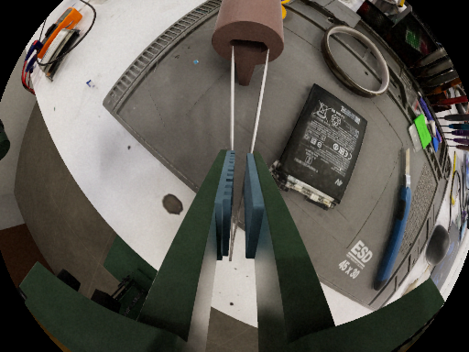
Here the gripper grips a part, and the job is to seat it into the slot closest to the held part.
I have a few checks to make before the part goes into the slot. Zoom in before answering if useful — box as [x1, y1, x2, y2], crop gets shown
[130, 0, 330, 200]
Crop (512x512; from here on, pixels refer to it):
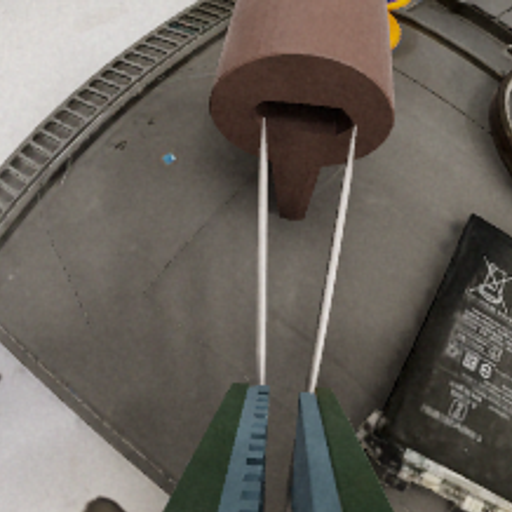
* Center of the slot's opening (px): [301, 118]
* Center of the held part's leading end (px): [309, 121]
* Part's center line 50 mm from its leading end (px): [288, 351]
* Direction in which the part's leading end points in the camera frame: [0.09, -0.95, -0.31]
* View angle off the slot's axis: 48 degrees
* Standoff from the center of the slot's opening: 3 mm
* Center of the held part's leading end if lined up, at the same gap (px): [300, 127]
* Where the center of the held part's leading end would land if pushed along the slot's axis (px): [310, 111]
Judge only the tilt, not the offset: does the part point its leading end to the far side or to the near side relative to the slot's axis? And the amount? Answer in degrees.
Near side, 16 degrees
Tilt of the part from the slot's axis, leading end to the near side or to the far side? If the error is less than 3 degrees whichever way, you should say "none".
Near side
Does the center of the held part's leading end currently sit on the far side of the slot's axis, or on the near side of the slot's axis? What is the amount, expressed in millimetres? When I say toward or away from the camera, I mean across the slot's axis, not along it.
Near side, 3 mm
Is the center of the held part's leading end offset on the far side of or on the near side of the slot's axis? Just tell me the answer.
Near side
